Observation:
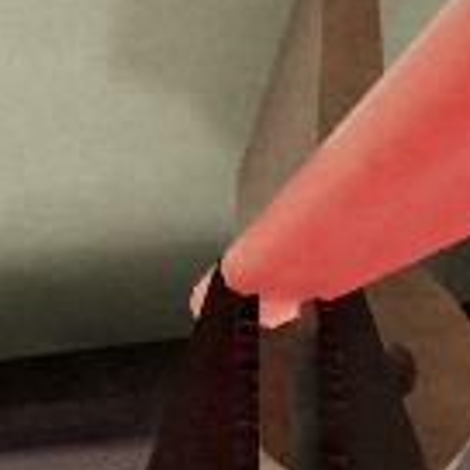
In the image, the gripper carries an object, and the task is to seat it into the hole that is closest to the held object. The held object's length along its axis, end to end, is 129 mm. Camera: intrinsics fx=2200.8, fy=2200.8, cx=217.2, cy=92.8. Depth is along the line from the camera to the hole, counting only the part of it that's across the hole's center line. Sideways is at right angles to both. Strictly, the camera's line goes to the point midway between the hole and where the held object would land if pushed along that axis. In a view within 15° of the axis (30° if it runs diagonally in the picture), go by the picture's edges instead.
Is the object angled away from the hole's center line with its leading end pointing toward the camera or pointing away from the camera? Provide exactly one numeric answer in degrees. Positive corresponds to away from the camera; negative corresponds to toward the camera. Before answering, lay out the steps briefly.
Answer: If it were straight, the object would be seen about 25° from end-on
It's seen about 5° from end-on
Its rear end leans 25 - 5 = 20° toward the camera, so its leading end points away from the camera
Answer: 20

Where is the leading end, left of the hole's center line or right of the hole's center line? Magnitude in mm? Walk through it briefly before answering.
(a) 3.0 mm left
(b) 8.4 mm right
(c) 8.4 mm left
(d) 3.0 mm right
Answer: Leading end at [240, 304], hole at [356, 367]
Gap along the axis ≈ 1.5 mm
Pushed straight in, it lands at [237, 313]
Its miss has a component of 130.6 px left
Scale that way ≈ 15.5 px/mm
Offset = 130.6 / 15.5 = 8.4 mm
Answer: c

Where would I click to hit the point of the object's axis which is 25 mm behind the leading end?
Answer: [274, 280]

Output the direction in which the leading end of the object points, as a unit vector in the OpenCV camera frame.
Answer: [-0.06, 0.15, 0.99]
